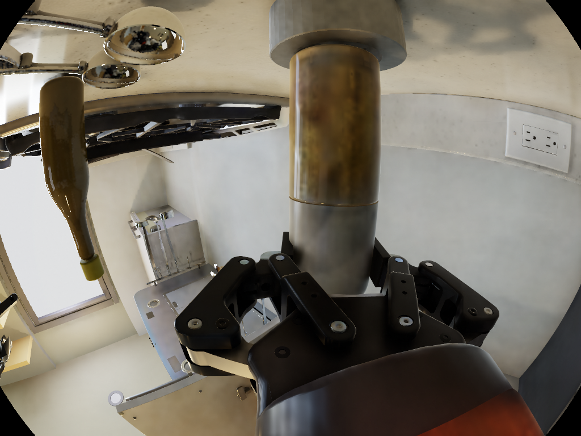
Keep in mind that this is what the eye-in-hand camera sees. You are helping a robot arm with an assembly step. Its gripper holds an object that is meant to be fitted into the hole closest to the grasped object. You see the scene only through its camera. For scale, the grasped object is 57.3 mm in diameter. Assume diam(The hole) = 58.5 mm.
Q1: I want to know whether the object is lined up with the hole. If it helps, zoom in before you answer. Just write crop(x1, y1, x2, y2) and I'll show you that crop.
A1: crop(180, 30, 520, 370)
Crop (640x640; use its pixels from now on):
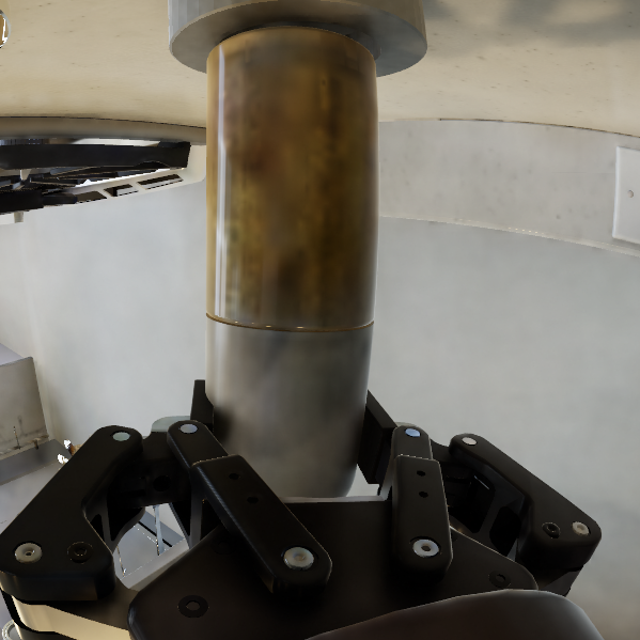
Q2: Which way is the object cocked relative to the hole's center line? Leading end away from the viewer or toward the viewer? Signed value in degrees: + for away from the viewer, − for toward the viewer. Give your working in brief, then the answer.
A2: If it were straight, the object would be seen about 71° from end-on
It's seen about 66° from end-on
Its back end leans 71 - 66 = 5° toward the viewer, so its leading end points away from the viewer
So: 5
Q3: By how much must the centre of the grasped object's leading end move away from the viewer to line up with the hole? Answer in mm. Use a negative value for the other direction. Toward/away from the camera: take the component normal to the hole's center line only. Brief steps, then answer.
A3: Leading end at (291, 61), hole at (298, 51)
Gap along the axis ≈ 5.6 mm
Pushed straight in, it lands at (290, 47)
Its miss has a component of 4.7 px toward the viewer
Scale that way ≈ 0.91 px/mm
Offset = 4.7 / 0.91 = 5.2 mm
So: 5.2
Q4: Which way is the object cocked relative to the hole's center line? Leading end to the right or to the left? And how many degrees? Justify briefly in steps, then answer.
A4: Leading end at (291, 61)
50 mm back along its center line: (292, 199)
If it were straight, that would be at (294, 199)
The difference has a component of 1.8 px to the left
At about 2.96 px/mm, that's 1.8 / 2.96 = 0.6 mm
Its back end leans asin(0.6 / 50) = 1° that way, so its leading end points to the right
So: 1° right
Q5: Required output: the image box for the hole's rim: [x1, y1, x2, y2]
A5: [215, 21, 381, 74]
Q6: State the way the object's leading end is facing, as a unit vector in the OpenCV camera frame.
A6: [0.00, -0.97, -0.25]
